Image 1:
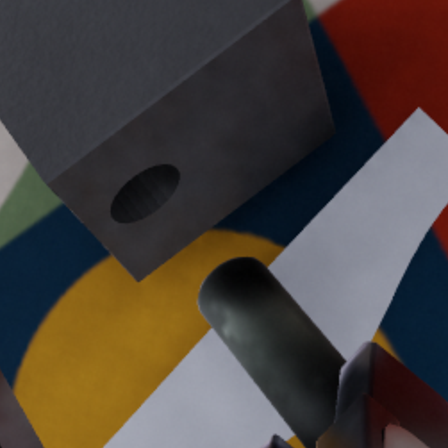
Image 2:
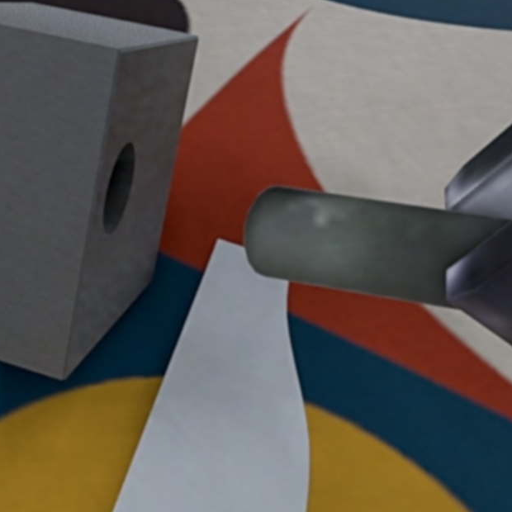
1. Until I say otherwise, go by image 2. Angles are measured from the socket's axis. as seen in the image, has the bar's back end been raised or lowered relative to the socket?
it's been raised.

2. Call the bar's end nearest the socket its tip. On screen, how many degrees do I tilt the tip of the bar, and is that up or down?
5°, up

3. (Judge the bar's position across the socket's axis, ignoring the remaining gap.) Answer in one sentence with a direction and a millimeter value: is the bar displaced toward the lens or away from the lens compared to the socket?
It is displaced 2.6 mm away from the lens.

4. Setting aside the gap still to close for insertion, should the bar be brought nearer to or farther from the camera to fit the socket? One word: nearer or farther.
nearer

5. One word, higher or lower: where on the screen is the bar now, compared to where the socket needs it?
lower

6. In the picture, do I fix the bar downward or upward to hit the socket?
Fix it upward in the picture.
